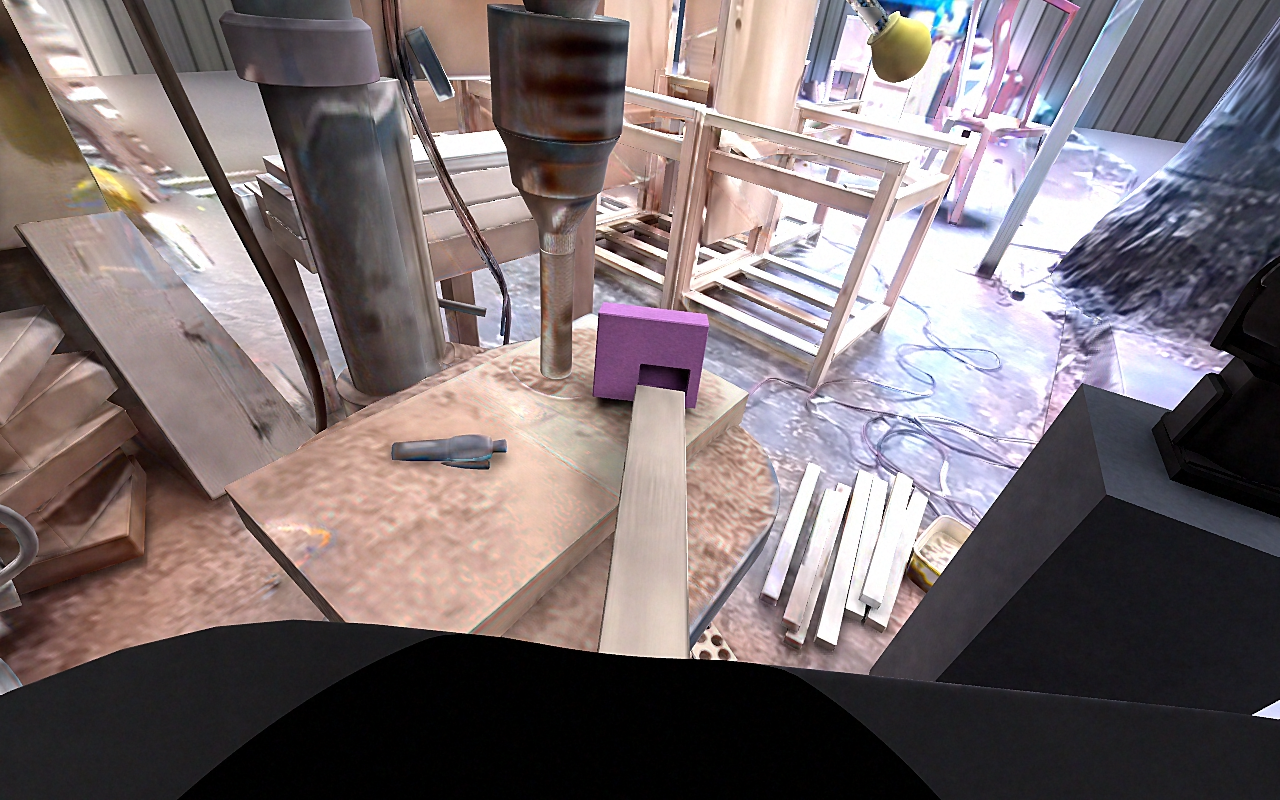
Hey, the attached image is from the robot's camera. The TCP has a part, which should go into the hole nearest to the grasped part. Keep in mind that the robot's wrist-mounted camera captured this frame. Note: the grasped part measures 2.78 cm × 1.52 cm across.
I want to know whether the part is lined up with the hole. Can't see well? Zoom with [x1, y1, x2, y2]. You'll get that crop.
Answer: [580, 320, 770, 510]
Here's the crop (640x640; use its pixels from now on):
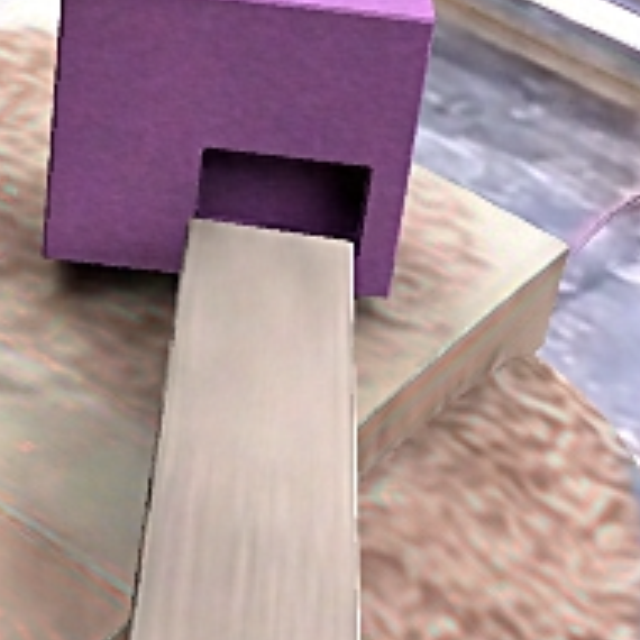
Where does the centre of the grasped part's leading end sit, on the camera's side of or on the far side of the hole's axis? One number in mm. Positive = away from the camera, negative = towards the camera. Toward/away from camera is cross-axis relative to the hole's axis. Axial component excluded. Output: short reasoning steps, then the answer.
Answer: Leading end at (264, 266), hole at (281, 203)
Gap along the axis ≈ 21.3 mm
Pushed straight in, it lands at (267, 216)
Its miss has a component of 14.4 px away from the camera
Scale that way ≈ 5.14 px/mm
Offset = 14.4 / 5.14 = 2.8 mm
=> +2.8
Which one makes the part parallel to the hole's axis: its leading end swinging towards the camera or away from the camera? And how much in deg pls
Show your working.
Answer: If it were straight, the part would be seen about 25° from end-on
It's seen about 31° from end-on
Its rear end leans 31 - 25 = 6° away from the camera, so its leading end points towards the camera
=> Away, 6 degrees
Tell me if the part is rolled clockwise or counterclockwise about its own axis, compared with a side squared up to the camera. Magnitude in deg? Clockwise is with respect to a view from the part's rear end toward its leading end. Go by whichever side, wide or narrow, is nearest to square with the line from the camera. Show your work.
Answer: Across its leading end, its midline runs from (182, 254) to (345, 278)
Square to the camera, that would run from (181, 261) to (346, 272)
So it's rolled about 6° clockwise
=> Clockwise, 6 degrees
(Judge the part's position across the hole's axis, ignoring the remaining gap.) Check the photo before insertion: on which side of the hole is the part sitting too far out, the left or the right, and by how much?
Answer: The left, 2.4 mm
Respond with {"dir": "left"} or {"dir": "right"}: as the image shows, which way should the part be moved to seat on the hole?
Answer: {"dir": "right"}
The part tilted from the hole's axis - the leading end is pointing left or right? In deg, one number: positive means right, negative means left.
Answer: 0
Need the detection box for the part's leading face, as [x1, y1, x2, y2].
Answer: [176, 215, 353, 316]
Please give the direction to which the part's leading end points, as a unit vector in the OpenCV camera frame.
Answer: [0.06, -0.51, 0.86]
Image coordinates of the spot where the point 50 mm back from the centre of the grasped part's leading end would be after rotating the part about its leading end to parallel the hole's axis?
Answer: (255, 413)
